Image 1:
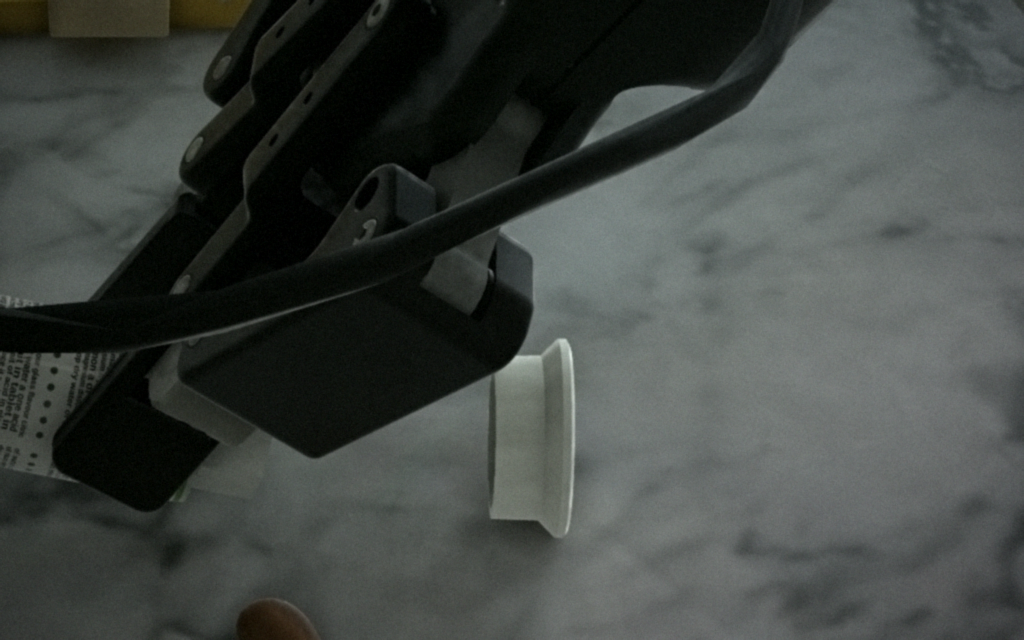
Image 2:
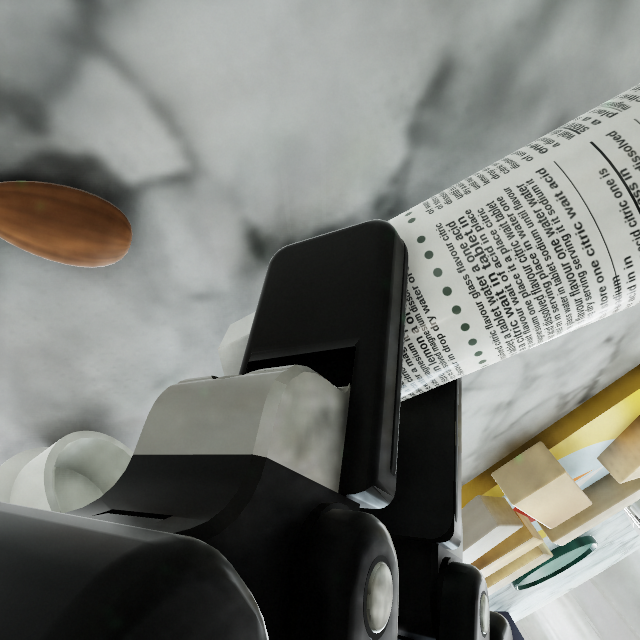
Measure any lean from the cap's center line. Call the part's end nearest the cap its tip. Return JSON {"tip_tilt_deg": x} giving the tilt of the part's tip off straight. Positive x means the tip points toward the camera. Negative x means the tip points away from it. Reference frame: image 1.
{"tip_tilt_deg": -9}
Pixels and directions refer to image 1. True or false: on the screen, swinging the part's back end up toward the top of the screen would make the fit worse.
True
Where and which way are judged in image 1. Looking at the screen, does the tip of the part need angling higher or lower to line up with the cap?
Higher
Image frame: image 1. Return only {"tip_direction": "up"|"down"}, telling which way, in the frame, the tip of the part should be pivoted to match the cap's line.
{"tip_direction": "up"}
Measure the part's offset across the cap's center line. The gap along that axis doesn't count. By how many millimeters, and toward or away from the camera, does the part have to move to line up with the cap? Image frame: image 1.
1.5 mm away from the camera.
